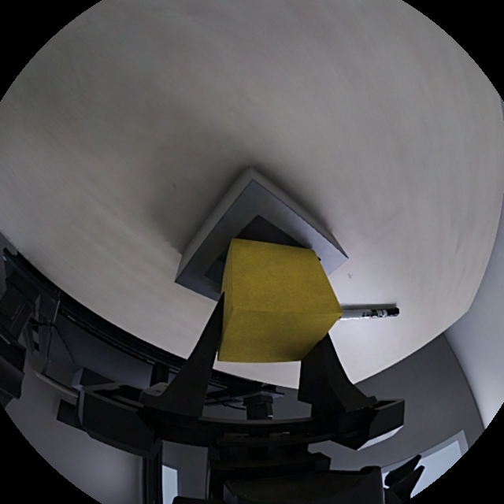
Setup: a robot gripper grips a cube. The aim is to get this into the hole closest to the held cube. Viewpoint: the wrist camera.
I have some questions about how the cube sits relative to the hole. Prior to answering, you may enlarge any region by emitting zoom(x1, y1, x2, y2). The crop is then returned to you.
zoom(150, 160, 370, 380)
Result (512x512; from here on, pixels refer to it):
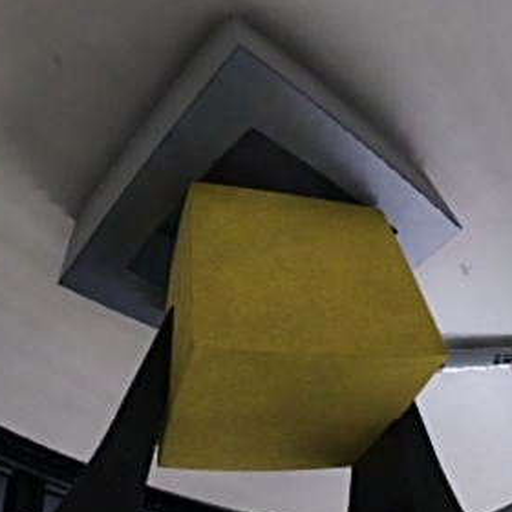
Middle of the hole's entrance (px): (263, 251)
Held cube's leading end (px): (266, 268)
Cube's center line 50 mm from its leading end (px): (286, 398)
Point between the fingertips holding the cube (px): (277, 328)
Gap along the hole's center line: 1 mm
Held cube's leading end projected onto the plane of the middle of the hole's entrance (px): (266, 266)
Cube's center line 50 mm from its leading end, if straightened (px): (289, 398)

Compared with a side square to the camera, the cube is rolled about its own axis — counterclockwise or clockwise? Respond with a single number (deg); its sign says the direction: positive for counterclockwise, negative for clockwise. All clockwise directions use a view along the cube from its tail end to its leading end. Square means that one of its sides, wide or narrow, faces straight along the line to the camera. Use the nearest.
-21

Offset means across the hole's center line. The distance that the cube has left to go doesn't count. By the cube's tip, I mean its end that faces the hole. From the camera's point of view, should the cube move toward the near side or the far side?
Toward the near side.

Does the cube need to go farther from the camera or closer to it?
Closer to the camera, by 7 mm.

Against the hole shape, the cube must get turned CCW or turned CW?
CW

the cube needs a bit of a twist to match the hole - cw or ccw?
cw
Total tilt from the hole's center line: 1°
